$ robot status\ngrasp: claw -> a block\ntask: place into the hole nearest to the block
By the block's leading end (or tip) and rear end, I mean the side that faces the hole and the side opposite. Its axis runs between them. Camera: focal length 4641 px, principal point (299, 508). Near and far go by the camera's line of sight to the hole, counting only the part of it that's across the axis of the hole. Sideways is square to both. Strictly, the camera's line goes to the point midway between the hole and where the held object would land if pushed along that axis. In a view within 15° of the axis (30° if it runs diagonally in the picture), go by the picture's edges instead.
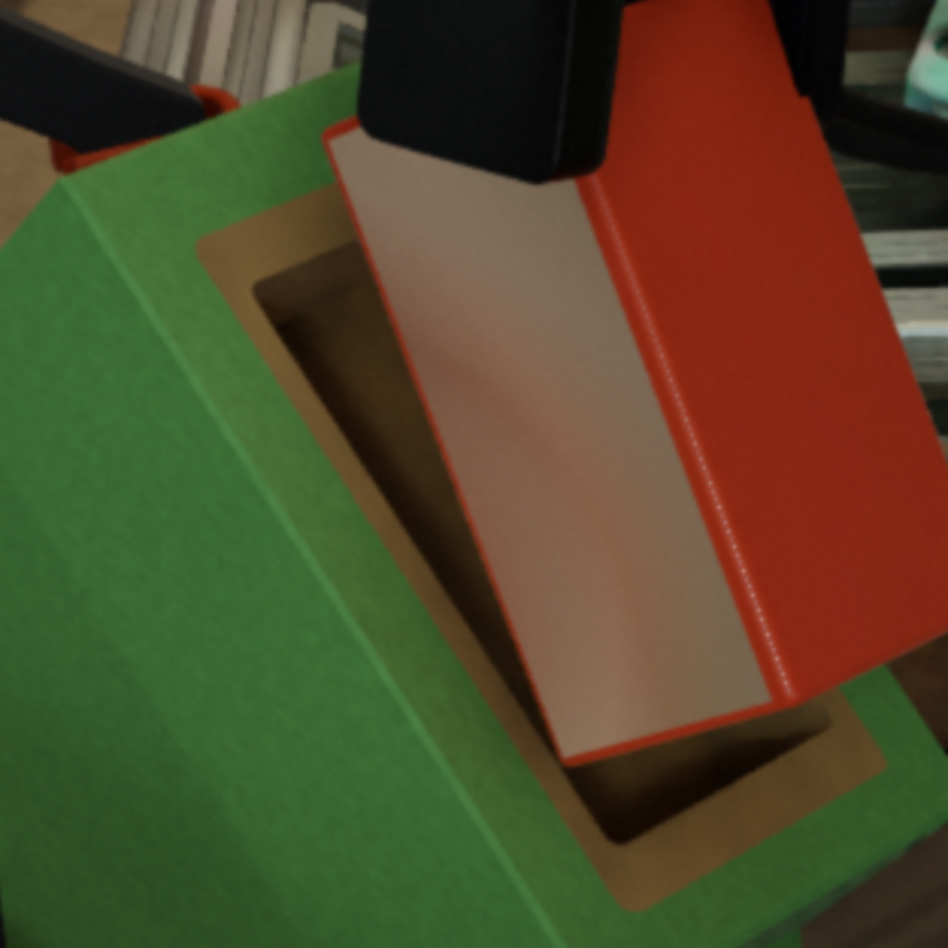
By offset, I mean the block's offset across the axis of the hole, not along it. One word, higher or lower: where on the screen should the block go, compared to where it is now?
lower

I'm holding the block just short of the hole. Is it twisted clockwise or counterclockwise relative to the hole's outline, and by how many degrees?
Clockwise, 2.2 degrees.

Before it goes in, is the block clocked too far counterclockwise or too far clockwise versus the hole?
clockwise

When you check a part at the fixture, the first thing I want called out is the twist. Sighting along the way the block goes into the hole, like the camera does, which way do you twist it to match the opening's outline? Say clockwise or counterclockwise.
counterclockwise

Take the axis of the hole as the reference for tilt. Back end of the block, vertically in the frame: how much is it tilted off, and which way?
16.1°, down
